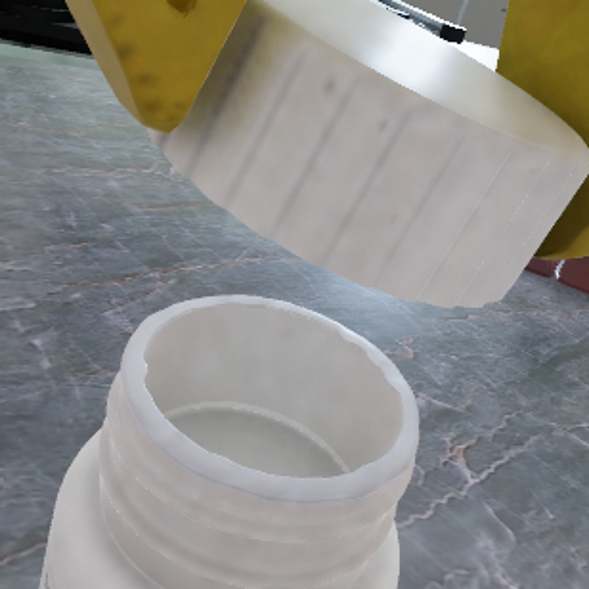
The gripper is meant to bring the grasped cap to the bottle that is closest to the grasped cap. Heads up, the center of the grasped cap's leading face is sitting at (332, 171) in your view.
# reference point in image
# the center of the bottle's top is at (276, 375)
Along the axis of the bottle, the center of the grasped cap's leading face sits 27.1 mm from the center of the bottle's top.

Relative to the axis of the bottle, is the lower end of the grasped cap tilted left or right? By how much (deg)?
left, 11°
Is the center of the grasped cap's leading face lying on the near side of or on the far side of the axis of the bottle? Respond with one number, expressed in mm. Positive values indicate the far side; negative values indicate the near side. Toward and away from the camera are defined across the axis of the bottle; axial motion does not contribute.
-2.5
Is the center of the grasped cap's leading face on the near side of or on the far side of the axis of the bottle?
near side
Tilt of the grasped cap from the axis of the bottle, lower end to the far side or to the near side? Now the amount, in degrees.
far side, 1°
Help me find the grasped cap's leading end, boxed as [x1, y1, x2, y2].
[137, 68, 510, 308]
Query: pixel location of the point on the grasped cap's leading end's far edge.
(349, 120)
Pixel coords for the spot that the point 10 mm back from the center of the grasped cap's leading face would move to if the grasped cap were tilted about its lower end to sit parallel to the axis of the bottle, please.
(360, 78)
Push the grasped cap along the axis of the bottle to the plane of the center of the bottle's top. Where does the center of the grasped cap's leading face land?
(265, 385)
